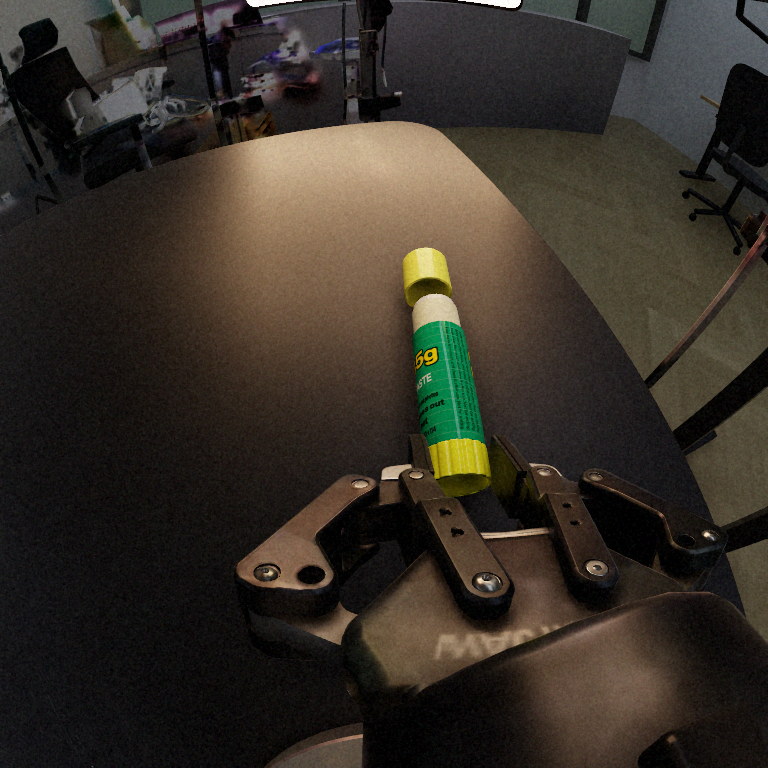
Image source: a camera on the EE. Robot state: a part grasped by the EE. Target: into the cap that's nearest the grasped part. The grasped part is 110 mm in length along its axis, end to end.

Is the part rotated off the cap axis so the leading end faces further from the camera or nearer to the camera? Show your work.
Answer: If it were straight, the part would be seen about 48° from end-on
It's seen about 44° from end-on
Its back end leans 48 - 44 = 4° nearer to the camera, so its leading end points further from the camera
So: Further
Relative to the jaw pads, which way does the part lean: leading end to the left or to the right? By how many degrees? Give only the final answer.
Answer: Left, 2°
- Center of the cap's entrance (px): [428, 294]
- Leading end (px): [433, 308]
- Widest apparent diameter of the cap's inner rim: 44 px
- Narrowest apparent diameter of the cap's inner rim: 30 px
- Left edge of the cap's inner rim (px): [406, 297]
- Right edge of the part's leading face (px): [454, 305]
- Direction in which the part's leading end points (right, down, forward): [-0.03, -0.82, 0.58]
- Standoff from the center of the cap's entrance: 14.2 mm
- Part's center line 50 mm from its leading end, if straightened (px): [442, 379]
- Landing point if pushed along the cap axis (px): [431, 291]
